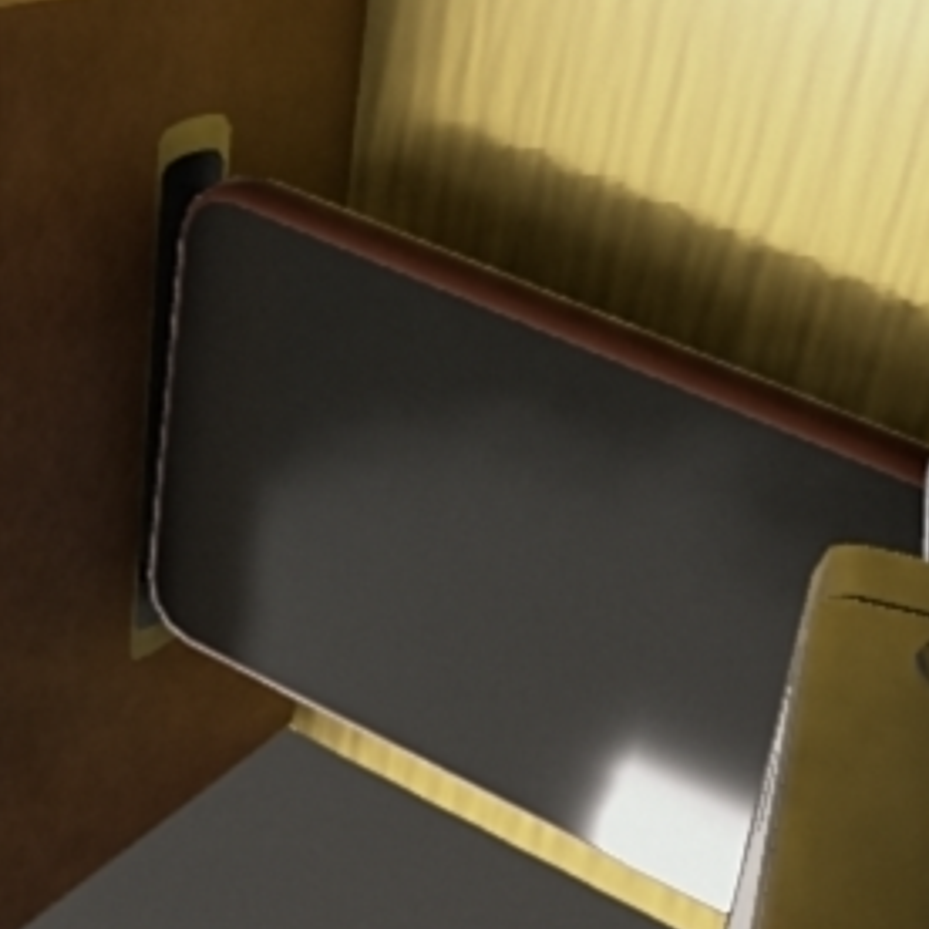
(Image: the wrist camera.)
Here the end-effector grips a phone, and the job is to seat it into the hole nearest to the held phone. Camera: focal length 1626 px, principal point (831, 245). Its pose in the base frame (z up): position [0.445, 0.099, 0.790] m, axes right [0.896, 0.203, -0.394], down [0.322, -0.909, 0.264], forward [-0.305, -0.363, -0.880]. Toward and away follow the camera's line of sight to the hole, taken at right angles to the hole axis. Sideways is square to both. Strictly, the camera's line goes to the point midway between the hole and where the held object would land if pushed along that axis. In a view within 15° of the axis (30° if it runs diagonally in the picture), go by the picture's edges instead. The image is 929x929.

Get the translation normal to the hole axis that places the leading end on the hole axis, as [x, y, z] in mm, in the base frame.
[0.0, -1.7, -2.0]
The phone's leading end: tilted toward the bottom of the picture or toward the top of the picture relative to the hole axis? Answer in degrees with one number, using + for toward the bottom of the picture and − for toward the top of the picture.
-0.2
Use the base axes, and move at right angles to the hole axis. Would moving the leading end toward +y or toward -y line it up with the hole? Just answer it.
-y
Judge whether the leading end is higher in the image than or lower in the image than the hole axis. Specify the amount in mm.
Higher, 0.1 mm
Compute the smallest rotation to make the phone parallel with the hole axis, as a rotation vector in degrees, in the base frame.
[0, -1, 1]
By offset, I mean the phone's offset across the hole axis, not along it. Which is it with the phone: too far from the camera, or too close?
Too close to the camera, 2.6 mm.
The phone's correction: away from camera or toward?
Away from the camera.
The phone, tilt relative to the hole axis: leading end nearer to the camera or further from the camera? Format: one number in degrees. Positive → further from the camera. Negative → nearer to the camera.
-2.0
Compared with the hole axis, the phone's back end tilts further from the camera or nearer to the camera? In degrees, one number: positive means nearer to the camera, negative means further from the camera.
-2.0
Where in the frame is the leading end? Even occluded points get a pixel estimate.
(179, 398)
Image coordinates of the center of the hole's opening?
(178, 399)
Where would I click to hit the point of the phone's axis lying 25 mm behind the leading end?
(322, 464)
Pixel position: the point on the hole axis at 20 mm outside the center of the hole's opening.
(288, 449)
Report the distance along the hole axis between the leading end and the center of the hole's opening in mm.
2.0 mm
